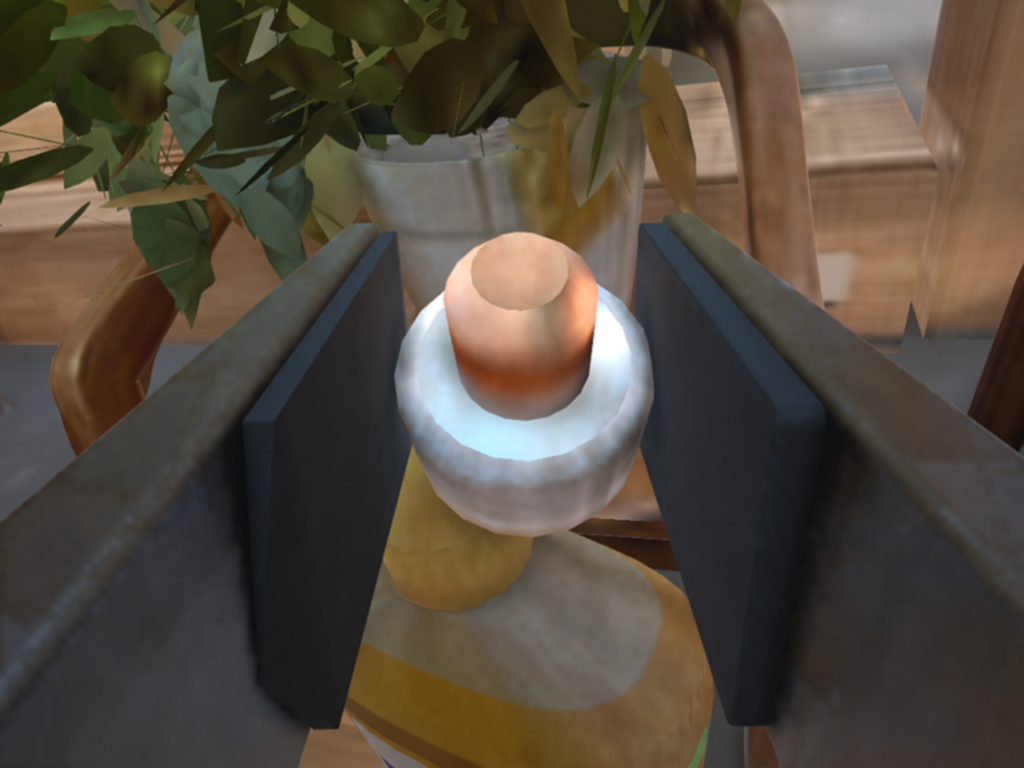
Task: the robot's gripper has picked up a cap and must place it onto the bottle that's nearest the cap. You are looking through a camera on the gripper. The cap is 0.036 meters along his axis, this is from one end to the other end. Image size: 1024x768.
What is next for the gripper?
Swing the cap's top 24° away from the camera, pivoting on its bottom. Move the cap 14.8 mm left and 5.9 mm away from the camera. Then slide it straight on.
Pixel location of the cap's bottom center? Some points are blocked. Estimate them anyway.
[526, 428]
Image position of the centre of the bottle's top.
[439, 485]
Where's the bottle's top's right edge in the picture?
[516, 462]
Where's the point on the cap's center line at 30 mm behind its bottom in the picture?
[521, 306]
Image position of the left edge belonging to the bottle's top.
[360, 508]
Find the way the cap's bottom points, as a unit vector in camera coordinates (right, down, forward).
[0.04, 0.47, 0.88]
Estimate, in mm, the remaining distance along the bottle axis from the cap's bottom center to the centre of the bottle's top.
11.6 mm
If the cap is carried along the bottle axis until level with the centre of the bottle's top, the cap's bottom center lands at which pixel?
[539, 484]
